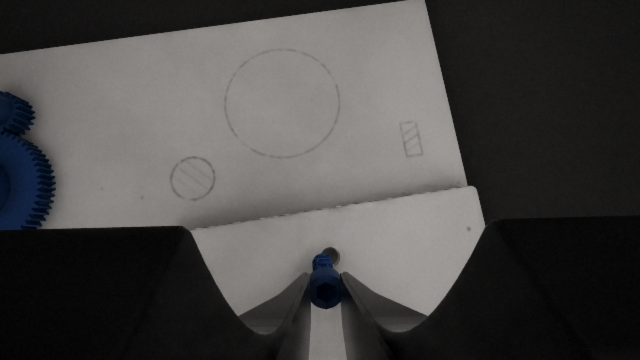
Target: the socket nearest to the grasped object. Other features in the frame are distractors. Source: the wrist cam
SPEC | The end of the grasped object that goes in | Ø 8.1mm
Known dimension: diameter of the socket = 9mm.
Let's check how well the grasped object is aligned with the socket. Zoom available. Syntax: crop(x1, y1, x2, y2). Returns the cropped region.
crop(270, 210, 370, 310)
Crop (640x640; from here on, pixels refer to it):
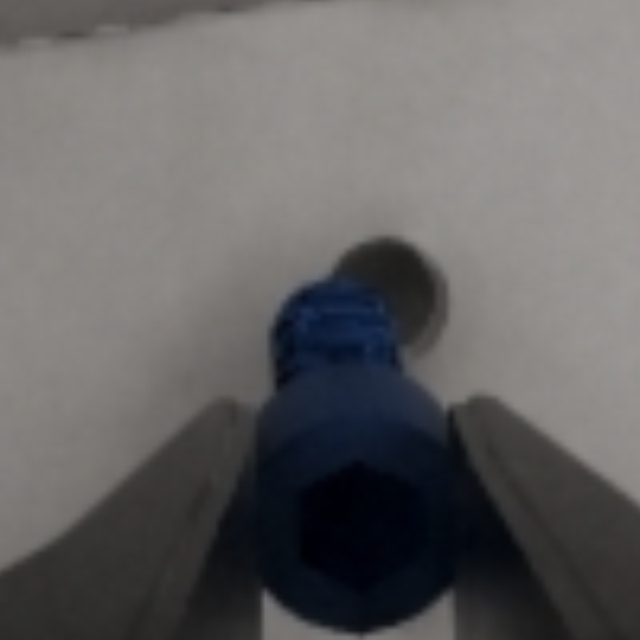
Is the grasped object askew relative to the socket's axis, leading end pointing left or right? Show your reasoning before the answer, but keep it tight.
Leading end at (332, 334)
20 mm back along its center line: (350, 462)
If it were straight, that would be at (339, 351)
The difference has a component of 10.6 px right
At about 17.37 px/mm, that's 10.6 / 17.37 = 0.6 mm
Its back end leans asin(0.6 / 20) = 2° that way, so its leading end points left
=> left
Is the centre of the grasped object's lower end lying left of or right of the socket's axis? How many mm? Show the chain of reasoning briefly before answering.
Leading end at (332, 334), socket at (386, 302)
Gap along the axis ≈ 14.3 mm
Pushed straight in, it lands at (327, 323)
Its miss has a component of 58.4 px left
Scale that way ≈ 13.82 px/mm
Offset = 58.4 / 13.82 = 4.2 mm
=> left, 4.2 mm
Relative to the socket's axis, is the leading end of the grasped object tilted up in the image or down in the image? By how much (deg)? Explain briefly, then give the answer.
Leading end at (332, 334)
20 mm back along its center line: (350, 462)
If it were straight, that would be at (339, 351)
The difference has a component of 112.3 px down in the image
At about 17.9 px/mm, that's 112.3 / 17.9 = 6.3 mm
Its back end leans asin(6.3 / 20) = 18° that way, so its leading end points up in the image
=> up, 18 degrees
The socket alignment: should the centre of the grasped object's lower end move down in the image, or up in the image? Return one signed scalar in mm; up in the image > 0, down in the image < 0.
1.5
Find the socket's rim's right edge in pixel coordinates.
(448, 302)
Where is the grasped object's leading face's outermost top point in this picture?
(333, 274)
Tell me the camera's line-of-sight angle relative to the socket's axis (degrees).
3 degrees
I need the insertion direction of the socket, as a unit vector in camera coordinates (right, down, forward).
[-0.02, 0.17, 0.98]
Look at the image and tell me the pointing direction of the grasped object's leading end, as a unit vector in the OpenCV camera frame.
[-0.05, -0.14, 0.99]
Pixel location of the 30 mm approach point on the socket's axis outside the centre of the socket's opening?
(408, 321)
